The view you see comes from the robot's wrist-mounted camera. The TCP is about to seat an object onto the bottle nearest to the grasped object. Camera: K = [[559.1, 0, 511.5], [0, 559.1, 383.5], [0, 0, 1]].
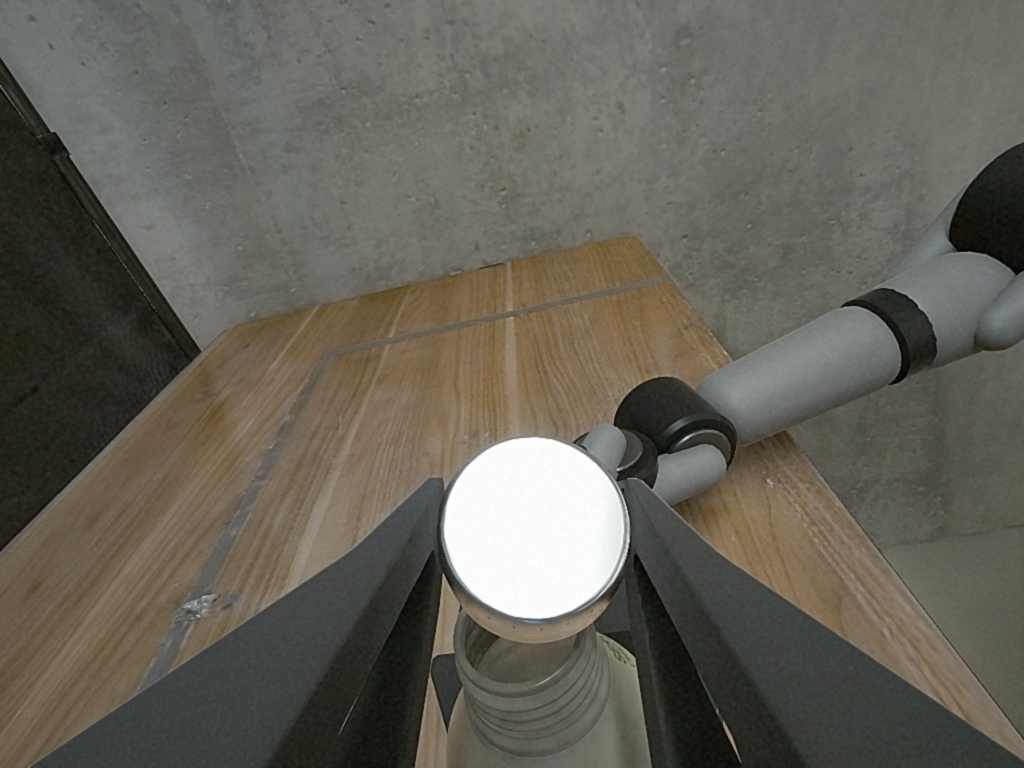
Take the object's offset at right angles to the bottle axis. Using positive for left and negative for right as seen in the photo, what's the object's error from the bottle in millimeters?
-8 mm
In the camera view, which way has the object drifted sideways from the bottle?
To the right
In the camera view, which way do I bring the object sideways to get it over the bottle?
To the left
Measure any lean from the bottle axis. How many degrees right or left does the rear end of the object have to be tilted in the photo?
3.5° left.
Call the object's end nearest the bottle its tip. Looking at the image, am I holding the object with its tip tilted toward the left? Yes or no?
Yes
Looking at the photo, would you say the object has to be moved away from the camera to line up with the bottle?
Yes
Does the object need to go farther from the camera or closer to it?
Farther from the camera, by 3 mm.
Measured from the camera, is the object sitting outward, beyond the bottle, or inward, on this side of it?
Inward
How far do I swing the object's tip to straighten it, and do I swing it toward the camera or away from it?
28.9°, toward the camera
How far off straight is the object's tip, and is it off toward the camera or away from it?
28.9°, away from the camera
